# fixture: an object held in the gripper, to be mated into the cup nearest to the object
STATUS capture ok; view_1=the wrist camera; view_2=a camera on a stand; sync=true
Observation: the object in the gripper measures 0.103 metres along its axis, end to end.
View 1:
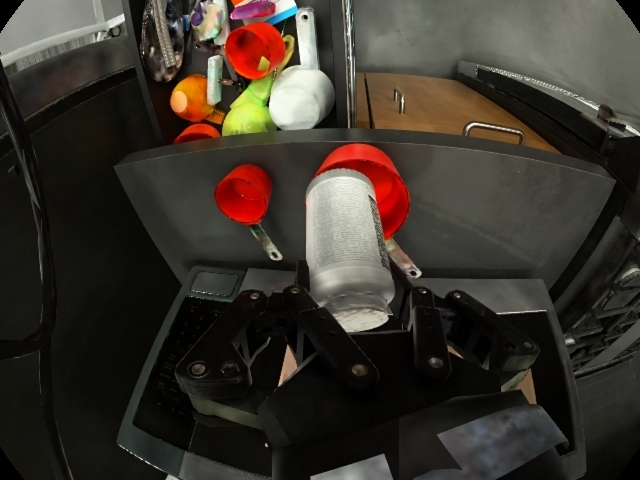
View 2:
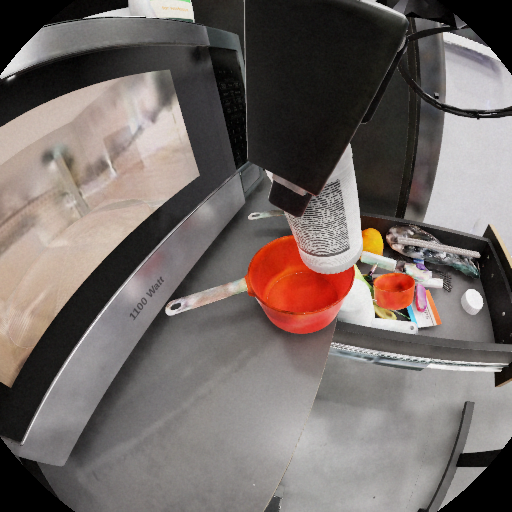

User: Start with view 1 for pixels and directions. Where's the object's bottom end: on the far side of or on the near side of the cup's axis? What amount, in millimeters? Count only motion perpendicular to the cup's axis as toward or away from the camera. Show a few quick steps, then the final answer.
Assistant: View 1: leading end at (340,192), cup at (357,207)
View 2: leading end at (331,250), cup at (300,267)
Let g be the gap along the axis, d the offset away from view 1's camera, and s the offset to the right in view 1
s ≈ -15.2 mm
In view 1 it looks -11.3 mm out along the axis: 0.6 g + 0.8 d + 0.04 s = -11.3
In view 2 it looks 27.1 mm across the axis (right is positive): -0.94 d - 0.35 s = 27.1
Solving: g = 13.1 mm, d = -23.2 mm
Final answer: 23.2 mm to the near side

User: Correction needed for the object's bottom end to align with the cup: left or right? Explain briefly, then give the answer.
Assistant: Leading end at (340,192), cup at (357,207)
Gap along the axis ≈ 13.4 mm
Pushed straight in, it lands at (341,183)
Its miss has a component of 18.0 px left
Scale that way ≈ 1.19 px/mm
Offset = 18.0 / 1.19 = 15.1 mm
Final answer: right

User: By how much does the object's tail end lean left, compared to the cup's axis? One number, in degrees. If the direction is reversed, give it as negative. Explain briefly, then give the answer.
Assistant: Leading end at (340,192)
50 mm back along its center line: (345,245)
If it were straight, that would be at (334,236)
The difference has a component of 11.8 px right
At about 1.55 px/mm, that's 11.8 / 1.55 = 7.6 mm
Its tail end leans asin(7.6 / 50) = 9° that way, so its leading end points left
Final answer: -9

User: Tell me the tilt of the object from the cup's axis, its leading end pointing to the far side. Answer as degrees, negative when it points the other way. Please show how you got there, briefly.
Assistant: If it were straight, the object would be seen about 34° from end-on
It's seen about 44° from end-on
Its tail end leans 44 - 34 = 10° to the far side, so its leading end points to the near side
Final answer: -10
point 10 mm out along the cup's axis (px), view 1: (357,214)
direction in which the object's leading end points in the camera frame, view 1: [-0.03, -0.81, 0.59]
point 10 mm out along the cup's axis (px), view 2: (300,259)
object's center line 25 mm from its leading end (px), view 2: (327,228)
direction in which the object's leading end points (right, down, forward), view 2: [0.39, 0.63, 0.67]
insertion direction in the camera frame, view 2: [0.17, 0.72, 0.67]
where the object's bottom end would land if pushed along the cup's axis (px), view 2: (330,261)

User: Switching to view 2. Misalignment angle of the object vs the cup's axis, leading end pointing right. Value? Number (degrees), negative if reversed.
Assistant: 12

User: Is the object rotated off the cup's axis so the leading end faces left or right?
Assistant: right
